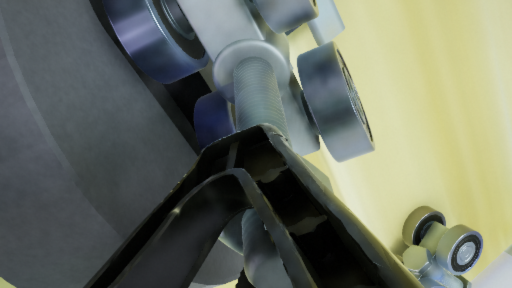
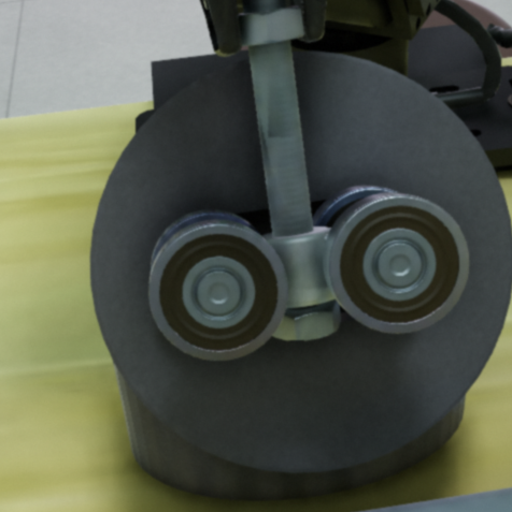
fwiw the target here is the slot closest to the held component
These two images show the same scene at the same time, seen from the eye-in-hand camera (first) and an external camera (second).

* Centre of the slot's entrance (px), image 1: (174, 76)
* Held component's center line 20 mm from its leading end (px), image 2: (295, 265)
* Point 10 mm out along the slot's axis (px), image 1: (202, 63)
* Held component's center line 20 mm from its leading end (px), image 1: (242, 66)
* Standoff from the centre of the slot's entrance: 1.3 mm

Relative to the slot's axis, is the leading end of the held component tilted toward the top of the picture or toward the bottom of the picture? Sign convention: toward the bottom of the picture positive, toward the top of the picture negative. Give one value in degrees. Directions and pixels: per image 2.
-1
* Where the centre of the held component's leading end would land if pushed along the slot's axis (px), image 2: (286, 256)
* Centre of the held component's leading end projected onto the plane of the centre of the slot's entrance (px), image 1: (180, 93)

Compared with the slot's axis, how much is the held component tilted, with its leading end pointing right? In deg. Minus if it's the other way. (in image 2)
+1
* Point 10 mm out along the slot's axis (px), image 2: (308, 269)
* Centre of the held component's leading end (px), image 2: (287, 256)

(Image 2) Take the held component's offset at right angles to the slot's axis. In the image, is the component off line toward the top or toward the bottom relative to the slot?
Toward the top

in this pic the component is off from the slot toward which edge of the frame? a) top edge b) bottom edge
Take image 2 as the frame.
a
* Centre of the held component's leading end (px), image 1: (184, 91)
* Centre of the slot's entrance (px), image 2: (303, 265)

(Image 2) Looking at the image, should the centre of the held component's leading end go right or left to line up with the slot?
Right

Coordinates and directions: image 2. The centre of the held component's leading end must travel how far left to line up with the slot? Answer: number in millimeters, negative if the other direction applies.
-4.9

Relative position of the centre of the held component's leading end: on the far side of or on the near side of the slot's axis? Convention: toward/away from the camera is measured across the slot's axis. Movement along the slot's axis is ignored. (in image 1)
Near side

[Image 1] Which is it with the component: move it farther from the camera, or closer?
Move it farther from the camera, 1.9 mm.
